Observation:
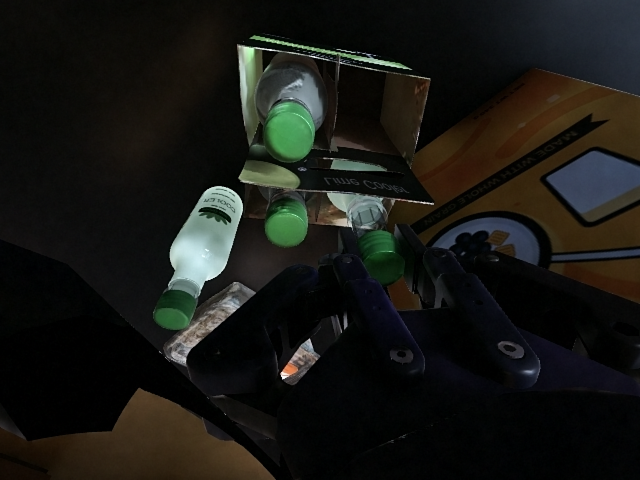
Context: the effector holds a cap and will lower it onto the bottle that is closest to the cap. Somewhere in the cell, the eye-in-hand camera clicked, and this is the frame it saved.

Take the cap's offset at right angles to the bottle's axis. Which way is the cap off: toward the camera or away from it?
Toward the camera, 4 mm.
